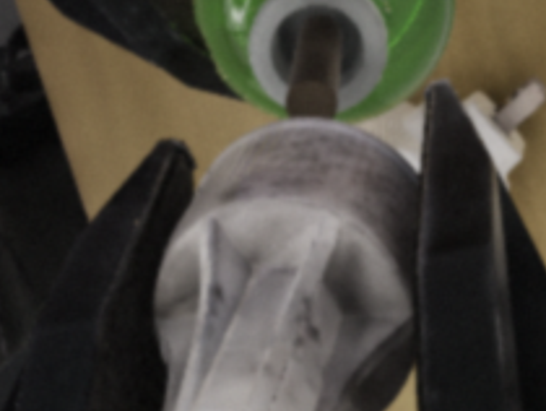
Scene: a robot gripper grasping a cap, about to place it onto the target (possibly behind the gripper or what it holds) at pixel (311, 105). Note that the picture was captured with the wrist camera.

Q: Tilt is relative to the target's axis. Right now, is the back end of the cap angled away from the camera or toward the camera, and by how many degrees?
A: Away from the camera, 3 degrees
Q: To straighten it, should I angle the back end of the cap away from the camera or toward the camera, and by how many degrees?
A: Toward the camera, 3 degrees
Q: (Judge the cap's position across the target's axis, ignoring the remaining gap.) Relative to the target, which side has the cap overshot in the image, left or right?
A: Right
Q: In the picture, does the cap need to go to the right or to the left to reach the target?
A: It needs to go to the left.
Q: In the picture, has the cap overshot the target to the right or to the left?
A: It has overshot to the right.
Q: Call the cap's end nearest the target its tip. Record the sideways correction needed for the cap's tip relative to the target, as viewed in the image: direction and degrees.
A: Left, 8°
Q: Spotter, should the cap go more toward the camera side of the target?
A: Yes
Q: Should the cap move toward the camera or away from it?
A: toward
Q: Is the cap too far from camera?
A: Yes
